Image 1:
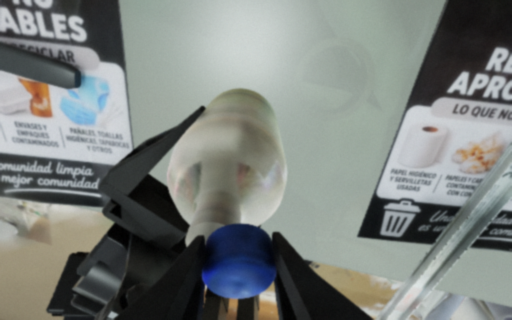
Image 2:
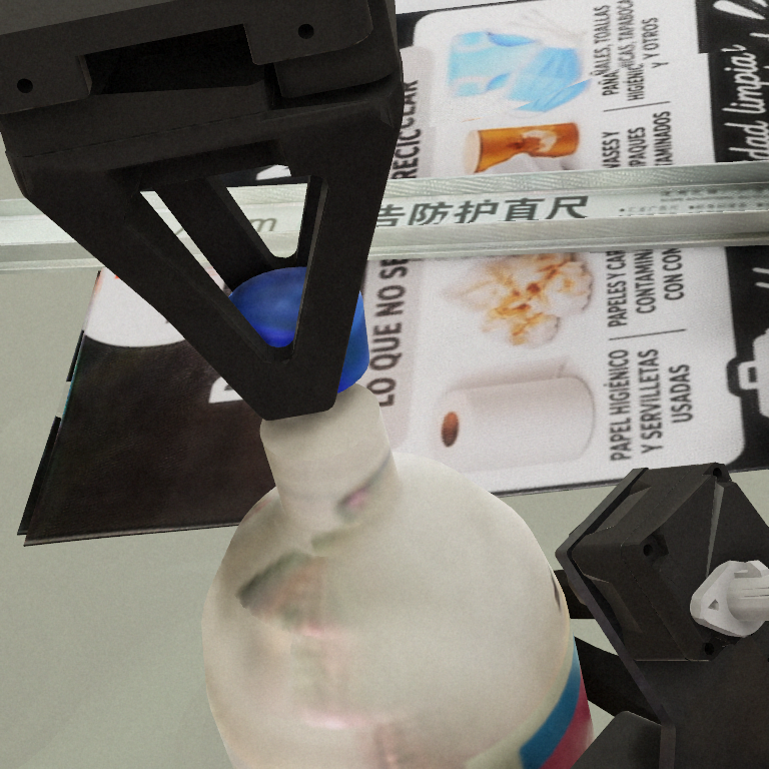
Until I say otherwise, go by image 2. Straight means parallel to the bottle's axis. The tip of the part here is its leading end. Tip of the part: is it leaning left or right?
Left.

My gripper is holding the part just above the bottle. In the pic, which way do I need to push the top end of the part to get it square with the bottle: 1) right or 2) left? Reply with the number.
2

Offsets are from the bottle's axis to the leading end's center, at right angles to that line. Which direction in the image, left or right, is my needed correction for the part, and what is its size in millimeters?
Right, 0.7 mm

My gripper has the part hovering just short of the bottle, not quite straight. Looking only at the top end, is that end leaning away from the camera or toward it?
Away from the camera.

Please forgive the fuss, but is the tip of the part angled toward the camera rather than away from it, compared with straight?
Yes

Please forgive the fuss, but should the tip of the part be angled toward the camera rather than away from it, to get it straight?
No

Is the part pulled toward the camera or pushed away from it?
pushed

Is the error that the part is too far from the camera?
Yes

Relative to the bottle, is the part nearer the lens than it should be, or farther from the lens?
Farther
